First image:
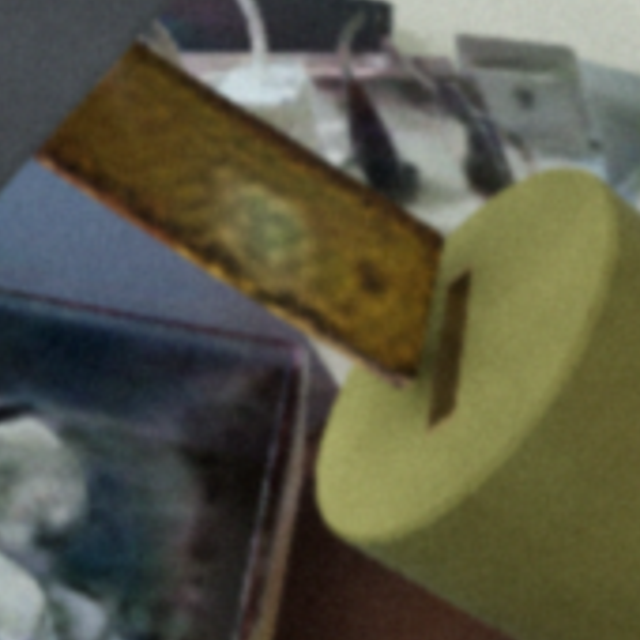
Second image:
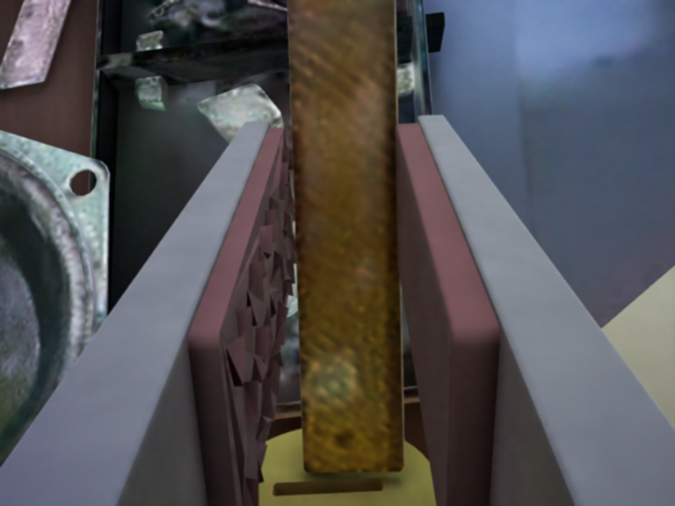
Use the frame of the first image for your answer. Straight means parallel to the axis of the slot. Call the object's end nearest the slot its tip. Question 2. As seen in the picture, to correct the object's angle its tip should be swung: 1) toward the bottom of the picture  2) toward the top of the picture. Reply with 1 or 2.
1
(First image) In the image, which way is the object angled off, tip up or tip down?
Tip up
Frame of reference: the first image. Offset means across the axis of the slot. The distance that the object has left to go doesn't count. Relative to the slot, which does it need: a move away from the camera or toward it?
toward
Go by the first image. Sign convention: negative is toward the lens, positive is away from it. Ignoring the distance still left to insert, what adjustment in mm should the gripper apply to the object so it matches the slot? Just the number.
-4.1
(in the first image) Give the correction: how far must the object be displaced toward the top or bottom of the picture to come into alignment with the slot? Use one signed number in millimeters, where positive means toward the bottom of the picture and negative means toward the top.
+0.9 mm
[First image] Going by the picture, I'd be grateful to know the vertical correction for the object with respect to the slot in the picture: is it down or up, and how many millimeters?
Down, 0.9 mm
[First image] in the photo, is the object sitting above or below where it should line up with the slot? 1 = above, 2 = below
1
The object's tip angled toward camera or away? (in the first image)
toward
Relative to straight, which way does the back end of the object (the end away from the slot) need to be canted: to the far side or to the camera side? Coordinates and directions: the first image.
Camera side
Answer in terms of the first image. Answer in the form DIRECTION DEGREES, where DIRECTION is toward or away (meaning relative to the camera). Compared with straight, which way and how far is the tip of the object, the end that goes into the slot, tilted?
toward 5
